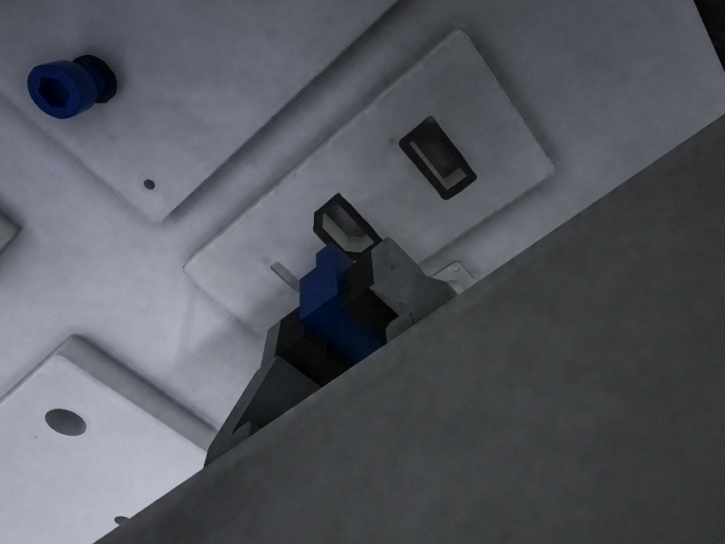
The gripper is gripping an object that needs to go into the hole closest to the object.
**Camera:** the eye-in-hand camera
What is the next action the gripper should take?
Swing the object's rear end 8.6° to the left and 3.2° nearer to the camera, pivoting on its leading end. Then slide it straight in.
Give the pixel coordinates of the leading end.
(340, 267)
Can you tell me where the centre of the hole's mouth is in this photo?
(345, 232)
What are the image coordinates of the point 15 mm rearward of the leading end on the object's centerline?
(344, 301)
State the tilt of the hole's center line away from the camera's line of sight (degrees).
27.8
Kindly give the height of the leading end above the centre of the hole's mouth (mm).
22
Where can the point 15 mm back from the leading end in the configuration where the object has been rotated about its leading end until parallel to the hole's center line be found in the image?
(336, 298)
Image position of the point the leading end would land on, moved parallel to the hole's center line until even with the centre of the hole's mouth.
(345, 231)
